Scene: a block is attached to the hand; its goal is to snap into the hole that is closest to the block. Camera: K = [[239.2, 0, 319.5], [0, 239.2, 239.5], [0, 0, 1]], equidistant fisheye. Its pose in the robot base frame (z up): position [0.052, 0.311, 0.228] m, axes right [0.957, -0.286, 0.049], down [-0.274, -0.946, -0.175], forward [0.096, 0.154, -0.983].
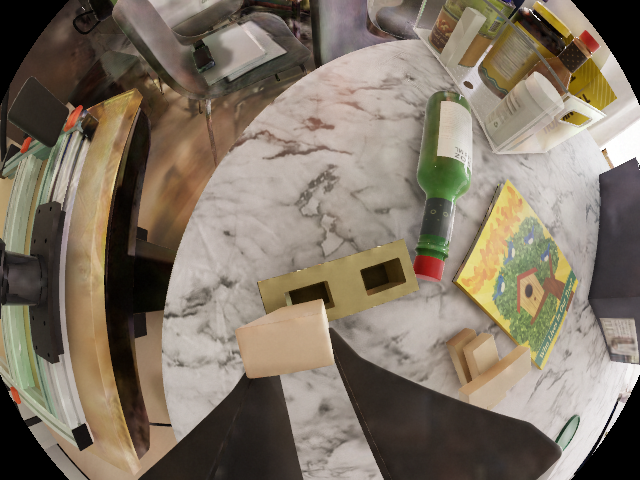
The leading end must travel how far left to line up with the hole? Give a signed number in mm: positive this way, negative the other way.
-3.0
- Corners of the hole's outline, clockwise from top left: (283, 292), (327, 280), (335, 306), (291, 319)
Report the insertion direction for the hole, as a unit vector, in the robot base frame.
[0.00, 0.00, -1.00]
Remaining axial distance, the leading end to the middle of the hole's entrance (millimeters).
Can't tell exactly when looking along the axis: about 1 to 16 mm. A look from the side would help.
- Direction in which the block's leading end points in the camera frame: [0.01, 0.19, 0.98]
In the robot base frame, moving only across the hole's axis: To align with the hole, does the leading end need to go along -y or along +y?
+y
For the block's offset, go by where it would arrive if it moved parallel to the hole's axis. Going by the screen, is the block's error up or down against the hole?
The error is down on the screen.
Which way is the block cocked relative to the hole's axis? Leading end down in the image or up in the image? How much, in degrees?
1 degree down
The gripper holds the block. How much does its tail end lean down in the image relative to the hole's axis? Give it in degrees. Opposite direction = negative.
-1
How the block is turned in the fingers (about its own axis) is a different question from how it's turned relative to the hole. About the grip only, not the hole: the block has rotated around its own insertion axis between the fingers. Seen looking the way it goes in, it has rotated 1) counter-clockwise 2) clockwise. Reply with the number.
2
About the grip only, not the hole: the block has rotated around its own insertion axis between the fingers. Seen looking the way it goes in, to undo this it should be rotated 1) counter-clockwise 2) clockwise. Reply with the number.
1
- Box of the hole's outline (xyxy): [283, 280, 335, 319]
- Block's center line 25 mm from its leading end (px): (300, 322)
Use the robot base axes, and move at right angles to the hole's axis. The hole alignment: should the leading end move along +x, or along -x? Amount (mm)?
5.4 mm +x
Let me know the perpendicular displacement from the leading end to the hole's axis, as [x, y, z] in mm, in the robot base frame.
[5.4, 7.7, 0.0]
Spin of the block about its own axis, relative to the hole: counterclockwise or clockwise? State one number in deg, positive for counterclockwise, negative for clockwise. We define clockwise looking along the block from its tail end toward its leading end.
-3
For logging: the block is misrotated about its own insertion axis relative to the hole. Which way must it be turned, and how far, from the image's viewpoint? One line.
counterclockwise 3 degrees
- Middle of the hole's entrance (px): (309, 300)
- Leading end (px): (304, 315)
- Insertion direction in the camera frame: [-0.05, 0.17, 0.98]
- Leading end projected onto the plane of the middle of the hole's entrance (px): (304, 315)
